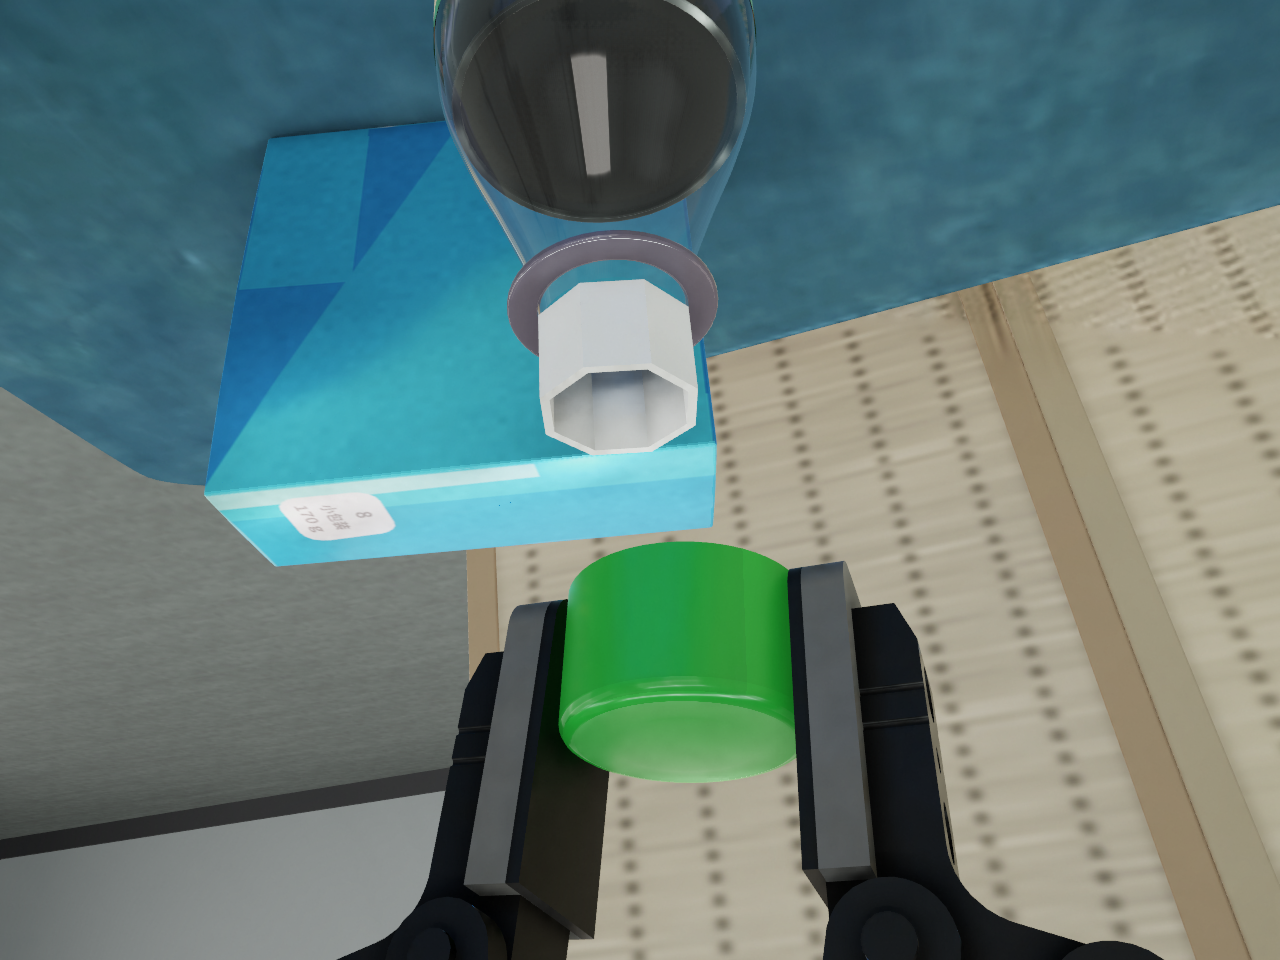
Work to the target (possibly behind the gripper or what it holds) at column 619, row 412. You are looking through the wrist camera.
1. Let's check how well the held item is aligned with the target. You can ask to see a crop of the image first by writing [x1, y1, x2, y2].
[380, 150, 1070, 840]
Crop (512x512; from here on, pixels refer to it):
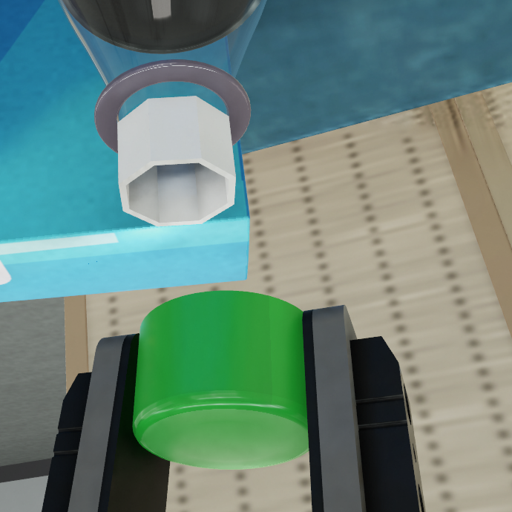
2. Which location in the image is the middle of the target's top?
[177, 194]
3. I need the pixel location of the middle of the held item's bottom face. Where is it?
[227, 336]
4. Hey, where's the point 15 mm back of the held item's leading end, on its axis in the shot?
[226, 417]
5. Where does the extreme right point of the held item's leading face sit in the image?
[315, 336]
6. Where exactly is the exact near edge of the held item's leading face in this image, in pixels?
[226, 290]
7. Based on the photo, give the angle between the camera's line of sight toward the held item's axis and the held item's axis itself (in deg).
62°
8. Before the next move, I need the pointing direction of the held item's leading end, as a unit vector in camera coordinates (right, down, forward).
[0.03, -0.82, 0.57]
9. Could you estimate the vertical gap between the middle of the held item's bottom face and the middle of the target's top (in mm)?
34.7 mm
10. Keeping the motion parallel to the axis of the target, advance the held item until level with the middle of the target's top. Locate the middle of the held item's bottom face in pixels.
[211, 175]
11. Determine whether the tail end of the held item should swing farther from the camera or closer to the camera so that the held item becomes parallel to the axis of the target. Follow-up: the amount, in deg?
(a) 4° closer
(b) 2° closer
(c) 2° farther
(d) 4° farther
d
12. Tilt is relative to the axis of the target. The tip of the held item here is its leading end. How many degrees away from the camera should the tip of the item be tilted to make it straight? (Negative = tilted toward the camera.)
-4°
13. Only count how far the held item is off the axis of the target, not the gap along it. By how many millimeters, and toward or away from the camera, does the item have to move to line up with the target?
5.5 mm away from the camera.
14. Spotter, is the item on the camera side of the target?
Yes
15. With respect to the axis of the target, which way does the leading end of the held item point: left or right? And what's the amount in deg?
Right, 5°
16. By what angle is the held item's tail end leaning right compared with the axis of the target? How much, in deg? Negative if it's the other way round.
-5
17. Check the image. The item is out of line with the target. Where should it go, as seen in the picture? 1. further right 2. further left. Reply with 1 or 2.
2
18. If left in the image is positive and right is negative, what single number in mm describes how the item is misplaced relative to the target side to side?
-7.1 mm
